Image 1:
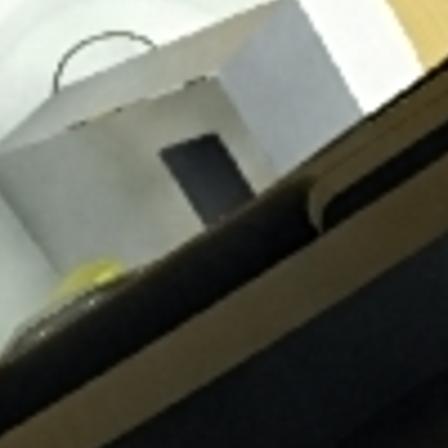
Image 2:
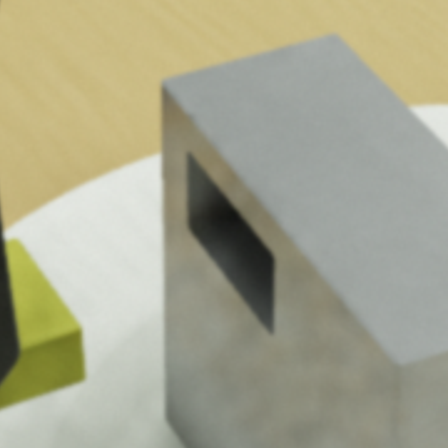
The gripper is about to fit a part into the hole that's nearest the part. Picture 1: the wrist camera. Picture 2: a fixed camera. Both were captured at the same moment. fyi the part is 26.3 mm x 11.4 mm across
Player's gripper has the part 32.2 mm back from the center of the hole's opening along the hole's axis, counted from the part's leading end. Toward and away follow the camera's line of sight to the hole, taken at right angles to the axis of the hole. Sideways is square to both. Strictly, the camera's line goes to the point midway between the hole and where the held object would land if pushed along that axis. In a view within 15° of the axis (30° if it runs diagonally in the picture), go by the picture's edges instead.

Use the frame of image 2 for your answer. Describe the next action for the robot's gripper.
Move the part 2.1 mm up in the image. Then guide it straight in.
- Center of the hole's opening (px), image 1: (226, 206)
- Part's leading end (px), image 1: (138, 318)
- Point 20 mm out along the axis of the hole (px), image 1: (175, 269)
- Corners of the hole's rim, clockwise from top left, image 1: (155, 150), (216, 130), (298, 263), (236, 274)
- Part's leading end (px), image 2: (52, 306)
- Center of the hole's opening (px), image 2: (229, 241)
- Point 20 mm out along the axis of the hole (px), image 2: (118, 273)
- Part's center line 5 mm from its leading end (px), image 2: (23, 316)
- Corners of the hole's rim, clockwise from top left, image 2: (187, 149), (275, 256), (273, 338), (187, 227)
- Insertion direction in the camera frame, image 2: [0.94, -0.23, 0.26]
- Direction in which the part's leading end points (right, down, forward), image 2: [0.93, -0.26, 0.25]
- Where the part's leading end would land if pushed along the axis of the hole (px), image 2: (232, 254)
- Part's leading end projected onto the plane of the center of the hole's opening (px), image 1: (223, 213)
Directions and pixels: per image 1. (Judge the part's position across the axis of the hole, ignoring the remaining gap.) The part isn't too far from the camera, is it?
Yes, it is.
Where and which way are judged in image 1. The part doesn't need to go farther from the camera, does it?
No, it doesn't.
